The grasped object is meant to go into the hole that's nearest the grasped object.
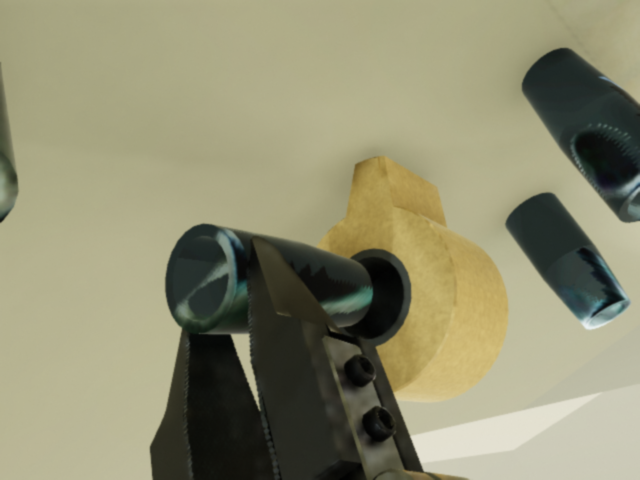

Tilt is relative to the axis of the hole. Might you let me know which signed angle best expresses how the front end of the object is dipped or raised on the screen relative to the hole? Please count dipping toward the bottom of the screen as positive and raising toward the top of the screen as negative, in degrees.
-6°

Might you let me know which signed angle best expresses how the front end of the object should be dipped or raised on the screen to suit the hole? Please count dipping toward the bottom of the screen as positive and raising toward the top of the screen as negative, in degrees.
+6°

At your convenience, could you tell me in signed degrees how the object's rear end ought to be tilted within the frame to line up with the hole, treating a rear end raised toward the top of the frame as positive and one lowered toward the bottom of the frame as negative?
+6°

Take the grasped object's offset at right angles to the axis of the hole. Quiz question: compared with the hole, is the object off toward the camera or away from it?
Away from it

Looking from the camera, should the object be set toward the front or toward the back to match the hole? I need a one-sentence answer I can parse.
It should be set toward the front.

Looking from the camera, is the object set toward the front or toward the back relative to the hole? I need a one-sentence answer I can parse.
It is set toward the back.

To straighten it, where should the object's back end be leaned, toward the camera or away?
It should be leaned away from the camera.

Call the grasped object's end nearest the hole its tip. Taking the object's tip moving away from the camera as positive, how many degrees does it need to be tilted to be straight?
-2°
